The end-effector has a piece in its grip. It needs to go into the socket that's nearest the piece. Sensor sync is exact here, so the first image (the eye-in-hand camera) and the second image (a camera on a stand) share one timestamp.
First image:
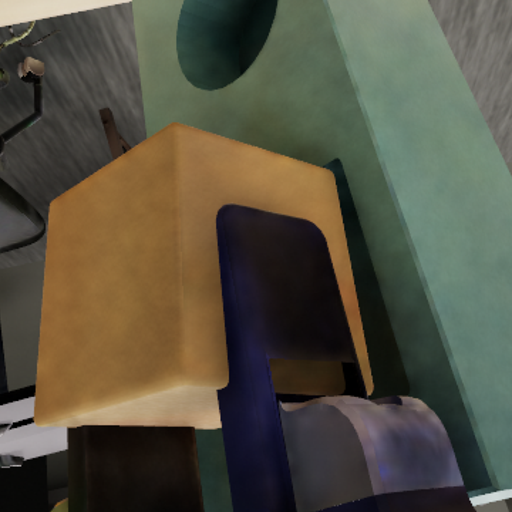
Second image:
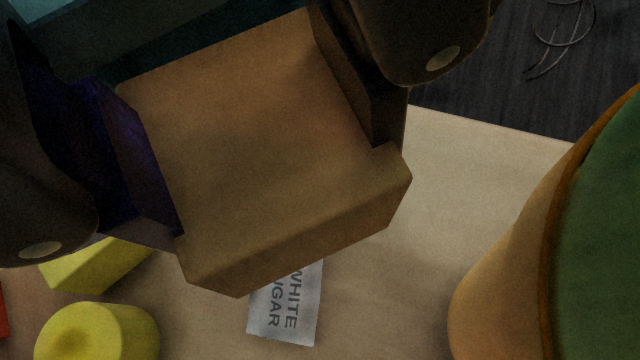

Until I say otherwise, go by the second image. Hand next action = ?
Swing the piece's back end 2 deg closer to the camera, pivoting on its leading end. Roll it 5 deg counterclockwise, as seen from its back end. Then guide it straight in.

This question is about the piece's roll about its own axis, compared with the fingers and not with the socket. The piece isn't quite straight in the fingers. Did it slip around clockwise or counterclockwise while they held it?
It slipped around clockwise, 6 degrees.

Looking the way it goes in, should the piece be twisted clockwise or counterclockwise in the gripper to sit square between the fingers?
It should be twisted counterclockwise in the gripper.
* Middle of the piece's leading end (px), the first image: [275, 299]
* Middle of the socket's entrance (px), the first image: [288, 304]
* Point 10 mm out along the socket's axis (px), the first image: [247, 301]
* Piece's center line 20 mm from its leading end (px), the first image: [188, 286]
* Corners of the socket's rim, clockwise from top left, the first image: [202, 243], [339, 155], [413, 395], [235, 457]
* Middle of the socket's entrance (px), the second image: [229, 77]
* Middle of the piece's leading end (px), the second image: [235, 90]
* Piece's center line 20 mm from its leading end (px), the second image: [274, 172]
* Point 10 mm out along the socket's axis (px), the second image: [248, 115]
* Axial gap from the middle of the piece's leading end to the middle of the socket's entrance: 3 mm
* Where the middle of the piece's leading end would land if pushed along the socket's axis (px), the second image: [230, 79]
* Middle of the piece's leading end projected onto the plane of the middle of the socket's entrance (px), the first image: [287, 300]
